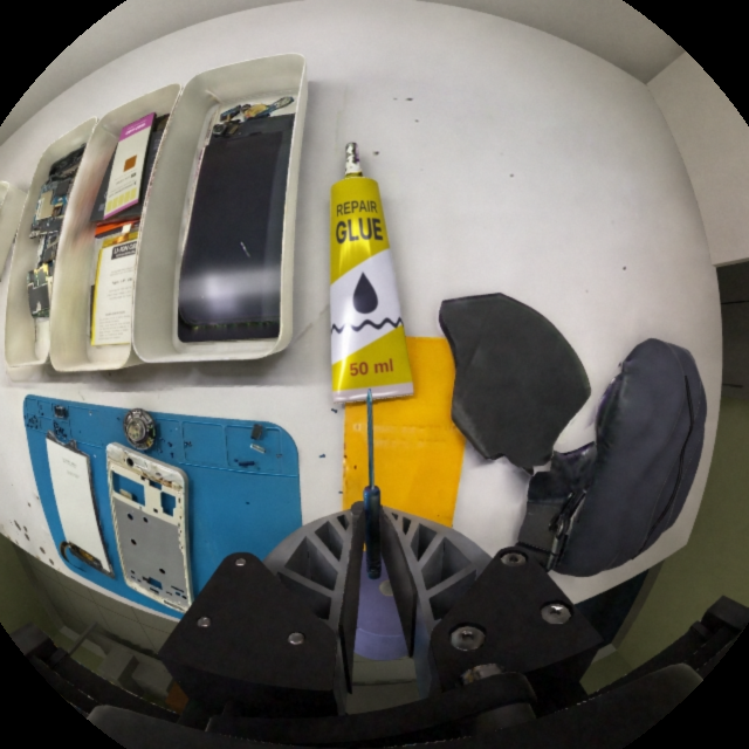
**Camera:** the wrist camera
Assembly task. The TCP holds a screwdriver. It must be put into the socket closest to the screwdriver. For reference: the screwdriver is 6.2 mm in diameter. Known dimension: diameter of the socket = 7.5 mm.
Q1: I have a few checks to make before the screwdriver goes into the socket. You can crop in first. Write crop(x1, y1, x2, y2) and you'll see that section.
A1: crop(310, 500, 430, 620)
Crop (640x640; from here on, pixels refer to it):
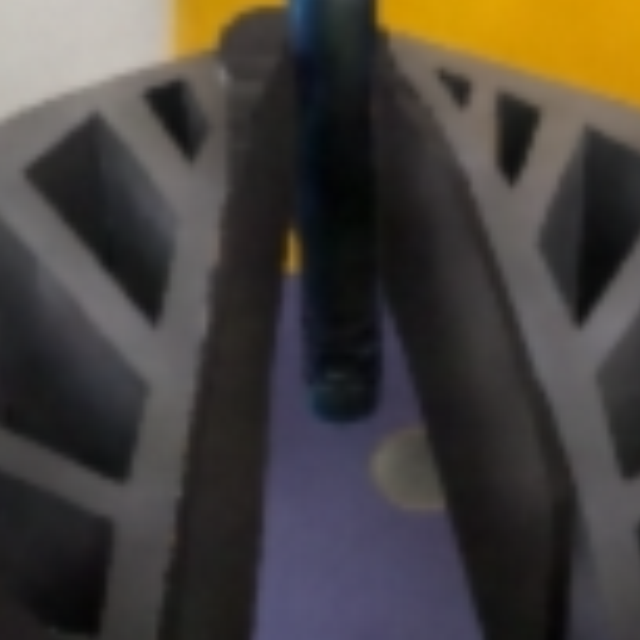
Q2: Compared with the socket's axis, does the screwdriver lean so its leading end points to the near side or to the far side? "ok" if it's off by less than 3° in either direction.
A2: Near side
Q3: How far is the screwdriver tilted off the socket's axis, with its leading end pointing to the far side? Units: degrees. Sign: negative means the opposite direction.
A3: -10
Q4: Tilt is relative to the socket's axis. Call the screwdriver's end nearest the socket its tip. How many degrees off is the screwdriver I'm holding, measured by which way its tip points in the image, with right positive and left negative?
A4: 5°
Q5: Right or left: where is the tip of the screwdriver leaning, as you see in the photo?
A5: right
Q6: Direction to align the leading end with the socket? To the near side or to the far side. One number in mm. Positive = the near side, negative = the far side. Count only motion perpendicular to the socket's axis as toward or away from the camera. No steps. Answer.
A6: 0.6
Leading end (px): (343, 401)
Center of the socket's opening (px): (423, 468)
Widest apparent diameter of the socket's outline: 92 px
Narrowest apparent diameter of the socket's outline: 72 px
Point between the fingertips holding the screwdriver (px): (336, 152)
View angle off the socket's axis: 31°
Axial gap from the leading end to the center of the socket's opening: 8.5 mm
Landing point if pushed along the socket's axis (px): (337, 452)
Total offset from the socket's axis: 7.1 mm
